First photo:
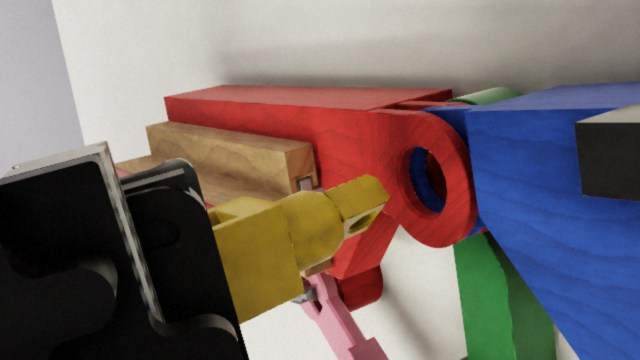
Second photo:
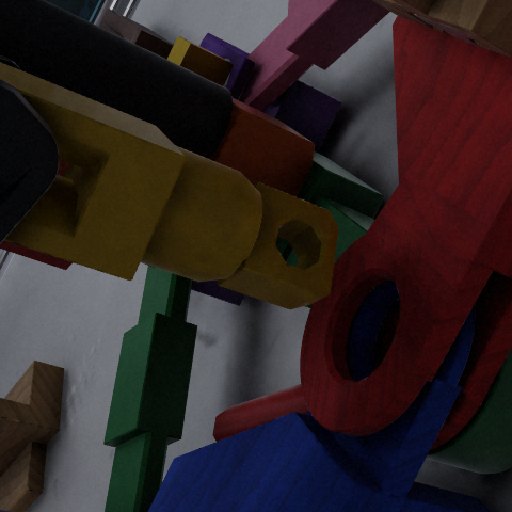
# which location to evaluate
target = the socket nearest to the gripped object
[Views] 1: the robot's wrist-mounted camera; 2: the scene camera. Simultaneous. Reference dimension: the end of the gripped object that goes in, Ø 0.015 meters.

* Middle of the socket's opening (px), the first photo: (420, 182)
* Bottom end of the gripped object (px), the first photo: (375, 198)
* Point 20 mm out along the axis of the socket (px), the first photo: (356, 202)
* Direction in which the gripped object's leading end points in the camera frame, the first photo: [0.81, -0.32, 0.49]
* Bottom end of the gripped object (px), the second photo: (325, 265)
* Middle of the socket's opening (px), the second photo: (360, 325)
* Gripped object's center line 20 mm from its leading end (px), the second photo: (214, 224)
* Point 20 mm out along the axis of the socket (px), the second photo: (259, 289)
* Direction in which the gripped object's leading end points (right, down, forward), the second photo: [0.81, 0.33, 0.48]
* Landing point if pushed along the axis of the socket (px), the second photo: (372, 284)
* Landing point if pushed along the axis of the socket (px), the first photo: (405, 188)

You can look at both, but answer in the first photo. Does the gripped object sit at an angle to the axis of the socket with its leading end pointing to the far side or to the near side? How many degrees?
1° to the far side

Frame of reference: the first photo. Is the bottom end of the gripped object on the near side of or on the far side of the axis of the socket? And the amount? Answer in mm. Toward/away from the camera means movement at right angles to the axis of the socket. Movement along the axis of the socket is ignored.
7 mm to the far side

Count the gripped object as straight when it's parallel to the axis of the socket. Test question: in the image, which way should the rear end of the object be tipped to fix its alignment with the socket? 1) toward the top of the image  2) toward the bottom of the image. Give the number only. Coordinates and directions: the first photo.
1

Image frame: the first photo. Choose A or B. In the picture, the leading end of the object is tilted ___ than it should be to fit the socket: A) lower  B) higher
B

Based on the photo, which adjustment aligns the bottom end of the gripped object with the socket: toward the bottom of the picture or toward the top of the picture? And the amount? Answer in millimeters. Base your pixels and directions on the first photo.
0 mm
